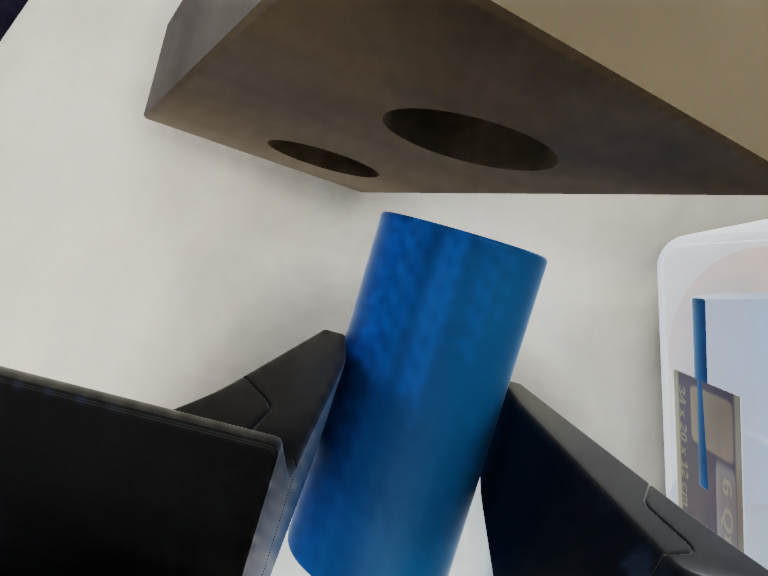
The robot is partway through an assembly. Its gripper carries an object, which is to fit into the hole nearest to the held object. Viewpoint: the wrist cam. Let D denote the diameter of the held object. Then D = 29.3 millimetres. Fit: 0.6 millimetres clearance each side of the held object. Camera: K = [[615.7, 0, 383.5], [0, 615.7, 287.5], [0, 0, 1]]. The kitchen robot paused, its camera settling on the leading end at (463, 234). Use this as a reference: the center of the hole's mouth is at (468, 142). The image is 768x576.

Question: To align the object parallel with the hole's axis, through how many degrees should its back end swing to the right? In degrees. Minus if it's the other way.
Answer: 1
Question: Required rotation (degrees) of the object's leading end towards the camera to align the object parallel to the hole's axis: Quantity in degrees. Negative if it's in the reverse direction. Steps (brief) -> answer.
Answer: Leading end at (463, 234)
50 mm back along its center line: (382, 505)
If it were straight, that would be at (386, 514)
The difference has a component of 6.2 px further from the camera
At about 2.07 px/mm, that's 6.2 / 2.07 = 3.0 mm
Its back end leans asin(3.0 / 50) = 3° that way, so its leading end points nearer to the camera
So: -3
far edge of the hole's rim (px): (464, 161)
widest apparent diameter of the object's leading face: 172 px
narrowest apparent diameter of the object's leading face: 8 px
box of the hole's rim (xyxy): [382, 108, 558, 170]
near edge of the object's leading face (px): (466, 231)
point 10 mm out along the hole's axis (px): (453, 199)
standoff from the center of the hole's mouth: 15.3 mm
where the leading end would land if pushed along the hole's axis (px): (487, 148)
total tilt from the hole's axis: 4°
